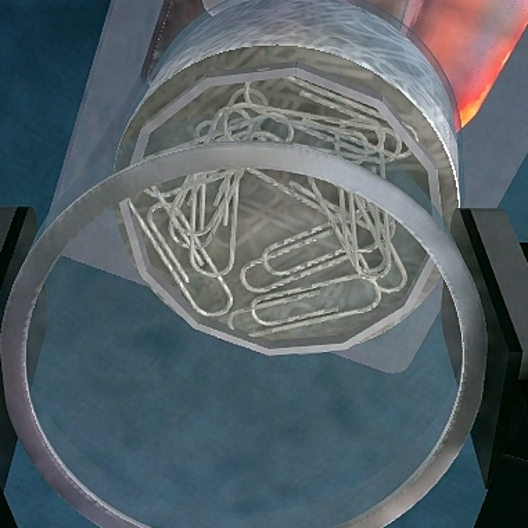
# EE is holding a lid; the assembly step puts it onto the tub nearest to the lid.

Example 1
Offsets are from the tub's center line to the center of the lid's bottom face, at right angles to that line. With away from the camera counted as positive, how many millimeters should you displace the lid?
2.7 mm

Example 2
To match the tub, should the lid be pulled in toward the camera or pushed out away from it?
Pushed out

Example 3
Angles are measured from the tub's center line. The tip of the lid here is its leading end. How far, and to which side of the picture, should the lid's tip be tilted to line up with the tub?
7° to the right

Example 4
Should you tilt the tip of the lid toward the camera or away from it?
toward

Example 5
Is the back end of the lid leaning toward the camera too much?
Yes
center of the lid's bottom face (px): (246, 331)
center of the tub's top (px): (280, 223)
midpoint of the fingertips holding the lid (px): (246, 268)
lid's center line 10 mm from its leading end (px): (247, 368)
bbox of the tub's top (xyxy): [119, 68, 443, 355]
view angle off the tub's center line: 30 degrees
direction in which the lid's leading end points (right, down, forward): [-0.06, -0.43, 0.90]
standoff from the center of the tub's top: 35.7 mm
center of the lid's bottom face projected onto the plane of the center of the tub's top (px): (279, 208)
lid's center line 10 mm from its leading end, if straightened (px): (235, 376)
